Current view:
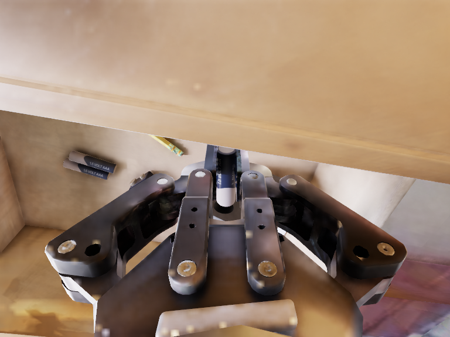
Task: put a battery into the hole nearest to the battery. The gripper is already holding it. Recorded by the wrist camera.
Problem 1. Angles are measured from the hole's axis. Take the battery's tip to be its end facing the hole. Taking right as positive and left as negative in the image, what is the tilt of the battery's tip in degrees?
7°
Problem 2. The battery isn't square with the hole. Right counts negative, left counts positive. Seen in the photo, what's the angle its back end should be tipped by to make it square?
-7°
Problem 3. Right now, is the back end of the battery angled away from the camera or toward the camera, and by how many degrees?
Toward the camera, 10 degrees
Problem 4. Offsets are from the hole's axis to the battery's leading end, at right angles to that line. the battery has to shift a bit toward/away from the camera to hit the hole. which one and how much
away, 6.1 mm
